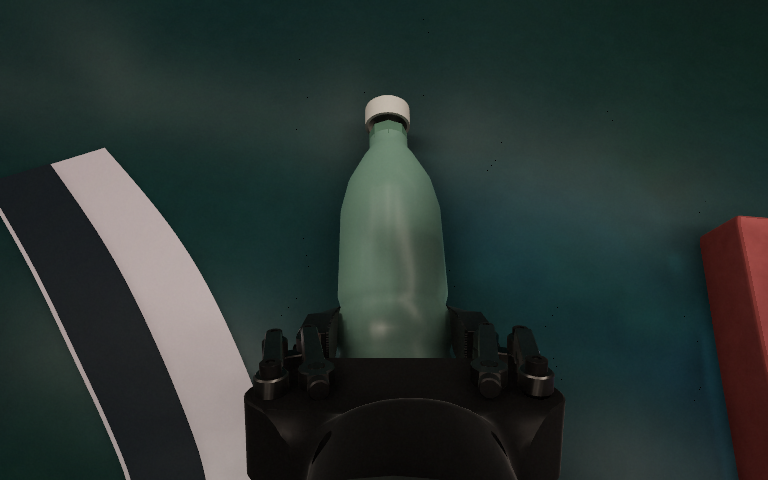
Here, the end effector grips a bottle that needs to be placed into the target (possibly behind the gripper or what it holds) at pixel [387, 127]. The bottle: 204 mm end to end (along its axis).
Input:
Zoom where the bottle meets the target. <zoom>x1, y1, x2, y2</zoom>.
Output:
<zoom>300, 100, 470, 270</zoom>
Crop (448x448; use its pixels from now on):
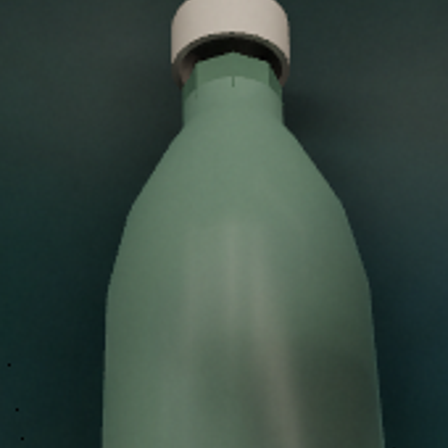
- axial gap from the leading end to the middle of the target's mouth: 4.7 mm
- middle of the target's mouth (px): (230, 71)
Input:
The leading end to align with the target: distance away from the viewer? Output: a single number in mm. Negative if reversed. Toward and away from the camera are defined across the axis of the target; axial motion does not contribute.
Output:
-0.4
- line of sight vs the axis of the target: 52 degrees
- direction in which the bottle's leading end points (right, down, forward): [-0.02, -0.89, 0.46]
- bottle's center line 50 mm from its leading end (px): (236, 250)
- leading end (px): (232, 87)
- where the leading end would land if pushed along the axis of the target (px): (231, 72)
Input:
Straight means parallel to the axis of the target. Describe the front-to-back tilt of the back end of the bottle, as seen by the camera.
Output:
Leaning toward the camera
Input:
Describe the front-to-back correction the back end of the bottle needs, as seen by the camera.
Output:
Leaning away from the camera
